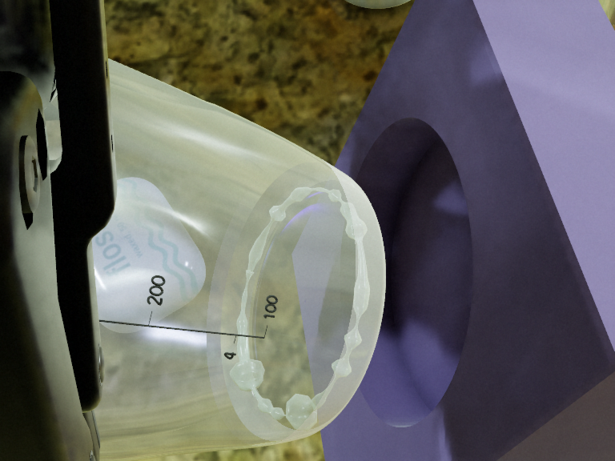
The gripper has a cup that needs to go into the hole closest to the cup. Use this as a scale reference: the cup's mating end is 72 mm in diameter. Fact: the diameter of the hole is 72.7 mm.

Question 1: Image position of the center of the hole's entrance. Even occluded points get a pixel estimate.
(394, 271)
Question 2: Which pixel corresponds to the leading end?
(311, 303)
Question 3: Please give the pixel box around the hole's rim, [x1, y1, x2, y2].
[339, 117, 472, 426]
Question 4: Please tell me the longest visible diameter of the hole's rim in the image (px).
310
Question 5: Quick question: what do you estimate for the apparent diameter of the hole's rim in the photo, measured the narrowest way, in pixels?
132
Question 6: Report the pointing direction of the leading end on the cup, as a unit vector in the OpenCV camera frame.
[0.84, 0.20, 0.50]
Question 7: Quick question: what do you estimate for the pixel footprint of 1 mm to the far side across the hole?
1.8
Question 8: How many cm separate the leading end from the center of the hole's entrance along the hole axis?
1.6 cm
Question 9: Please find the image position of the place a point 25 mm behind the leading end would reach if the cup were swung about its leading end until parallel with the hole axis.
(212, 301)
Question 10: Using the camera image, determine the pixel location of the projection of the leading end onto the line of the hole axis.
(331, 269)
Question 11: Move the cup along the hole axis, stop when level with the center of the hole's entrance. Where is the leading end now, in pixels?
(370, 304)
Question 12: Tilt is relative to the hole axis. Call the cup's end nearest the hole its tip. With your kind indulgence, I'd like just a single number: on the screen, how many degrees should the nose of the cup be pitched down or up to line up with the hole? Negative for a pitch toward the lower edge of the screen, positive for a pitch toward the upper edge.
+8°
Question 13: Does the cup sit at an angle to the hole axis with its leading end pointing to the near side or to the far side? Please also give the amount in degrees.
13° to the far side
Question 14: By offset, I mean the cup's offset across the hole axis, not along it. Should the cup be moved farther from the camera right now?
No
